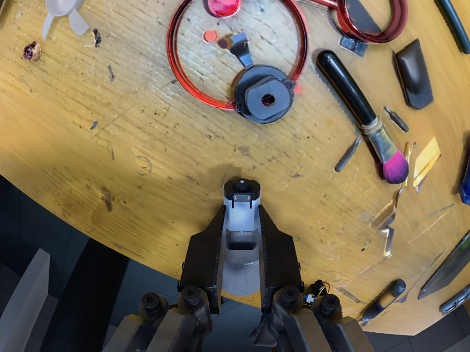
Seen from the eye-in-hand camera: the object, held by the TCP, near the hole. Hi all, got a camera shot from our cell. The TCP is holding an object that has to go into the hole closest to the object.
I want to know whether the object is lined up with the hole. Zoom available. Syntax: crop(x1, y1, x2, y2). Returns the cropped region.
crop(180, 150, 310, 280)
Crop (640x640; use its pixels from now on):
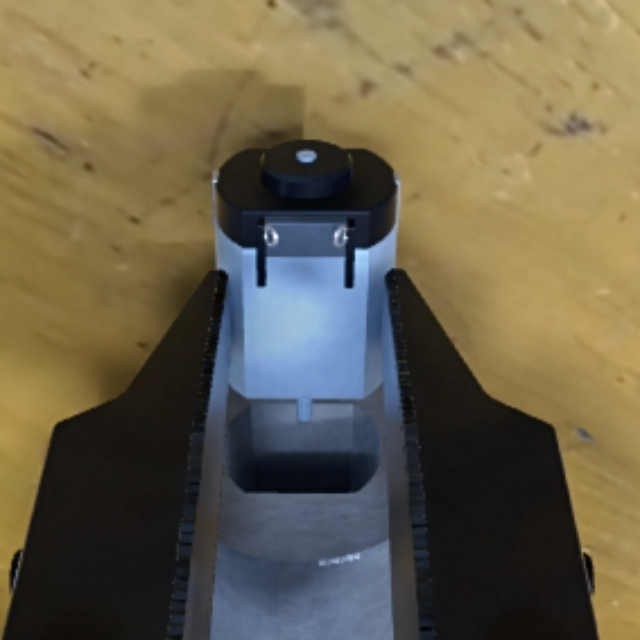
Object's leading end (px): (304, 417)
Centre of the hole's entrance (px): (301, 447)
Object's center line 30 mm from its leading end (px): (306, 204)
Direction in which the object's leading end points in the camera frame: [0.01, 0.90, 0.43]
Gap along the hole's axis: 0.0089 m
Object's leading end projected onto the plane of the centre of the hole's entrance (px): (304, 464)

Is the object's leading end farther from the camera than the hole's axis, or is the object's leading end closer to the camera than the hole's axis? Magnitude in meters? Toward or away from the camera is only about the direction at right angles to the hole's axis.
Closer, 0.0031 m

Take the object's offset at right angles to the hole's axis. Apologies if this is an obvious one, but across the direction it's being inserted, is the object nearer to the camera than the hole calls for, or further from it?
nearer

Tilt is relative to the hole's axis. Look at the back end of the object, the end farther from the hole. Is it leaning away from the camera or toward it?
Away

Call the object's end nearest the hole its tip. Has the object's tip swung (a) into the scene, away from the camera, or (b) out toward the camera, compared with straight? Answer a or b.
b
